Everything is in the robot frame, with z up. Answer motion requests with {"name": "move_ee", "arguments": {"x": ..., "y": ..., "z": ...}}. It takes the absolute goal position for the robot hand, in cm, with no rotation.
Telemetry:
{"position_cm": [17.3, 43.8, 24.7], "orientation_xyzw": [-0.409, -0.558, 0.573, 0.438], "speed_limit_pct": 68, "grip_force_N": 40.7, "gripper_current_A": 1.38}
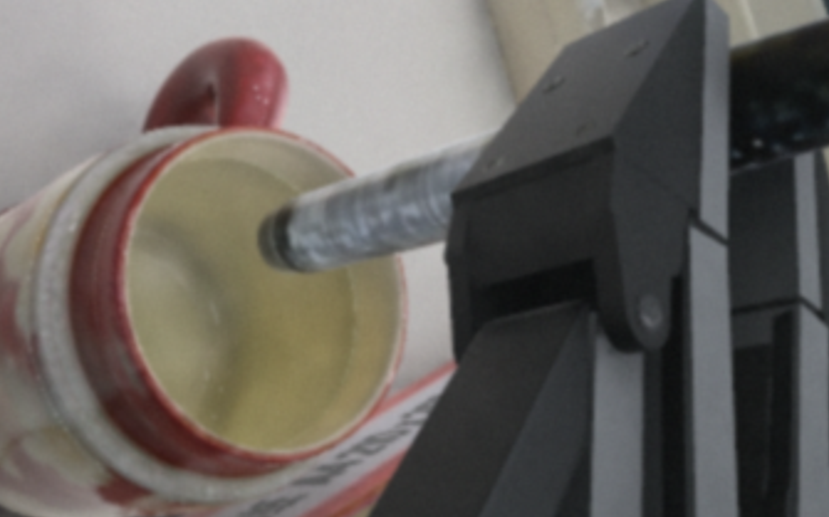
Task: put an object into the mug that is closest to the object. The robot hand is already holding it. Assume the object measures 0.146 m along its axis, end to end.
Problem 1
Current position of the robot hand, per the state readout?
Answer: [17.3, 43.8, 24.7]
